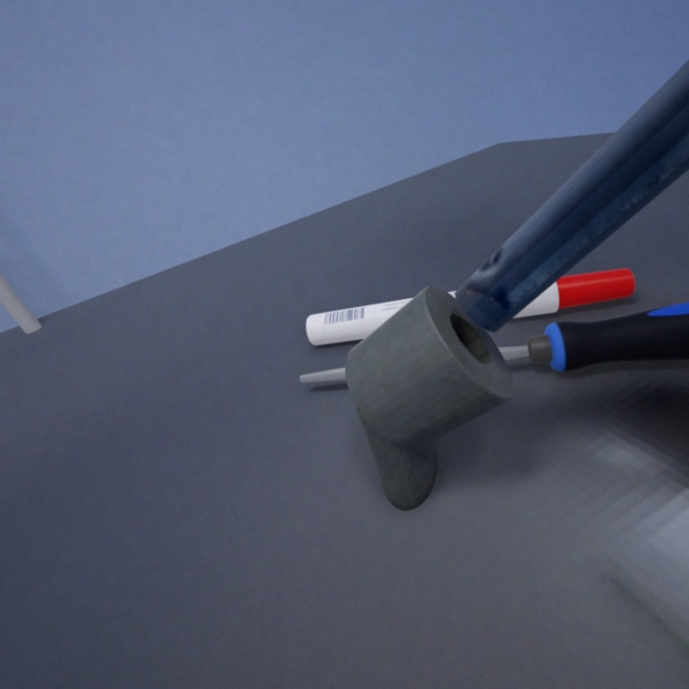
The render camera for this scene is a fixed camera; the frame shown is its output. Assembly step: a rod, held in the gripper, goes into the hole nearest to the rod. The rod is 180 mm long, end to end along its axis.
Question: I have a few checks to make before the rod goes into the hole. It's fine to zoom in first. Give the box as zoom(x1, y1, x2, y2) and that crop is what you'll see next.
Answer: zoom(339, 110, 689, 460)
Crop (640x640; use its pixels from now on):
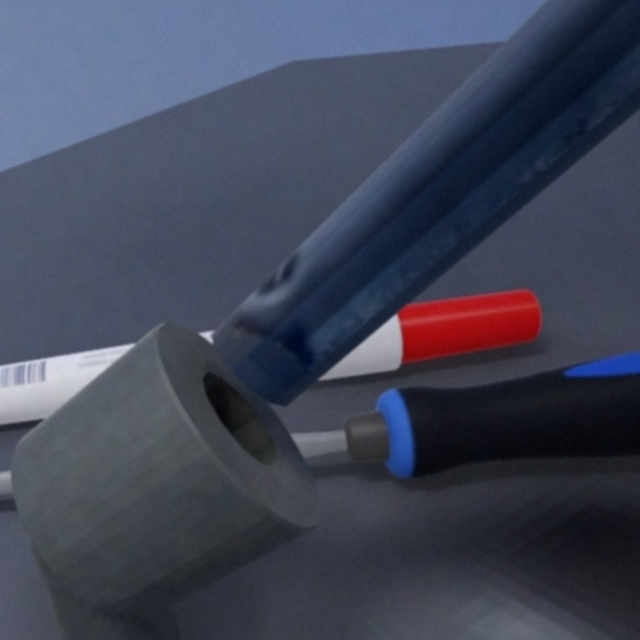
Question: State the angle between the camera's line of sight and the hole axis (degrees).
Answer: 74 degrees
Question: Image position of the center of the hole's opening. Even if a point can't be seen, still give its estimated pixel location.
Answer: (241, 418)
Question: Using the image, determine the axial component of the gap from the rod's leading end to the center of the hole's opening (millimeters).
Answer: 5.0 mm
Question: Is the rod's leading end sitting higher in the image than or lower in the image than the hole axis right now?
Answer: higher
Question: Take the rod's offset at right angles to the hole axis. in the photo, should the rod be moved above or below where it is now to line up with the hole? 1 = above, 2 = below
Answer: 2
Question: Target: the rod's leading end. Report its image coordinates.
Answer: (250, 367)
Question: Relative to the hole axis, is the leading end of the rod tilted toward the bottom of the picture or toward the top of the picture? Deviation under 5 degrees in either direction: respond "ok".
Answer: down
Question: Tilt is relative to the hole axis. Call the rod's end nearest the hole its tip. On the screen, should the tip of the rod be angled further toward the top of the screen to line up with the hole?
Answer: Yes
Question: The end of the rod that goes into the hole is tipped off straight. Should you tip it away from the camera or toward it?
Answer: toward
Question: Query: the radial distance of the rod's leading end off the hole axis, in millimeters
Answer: 5.0 mm
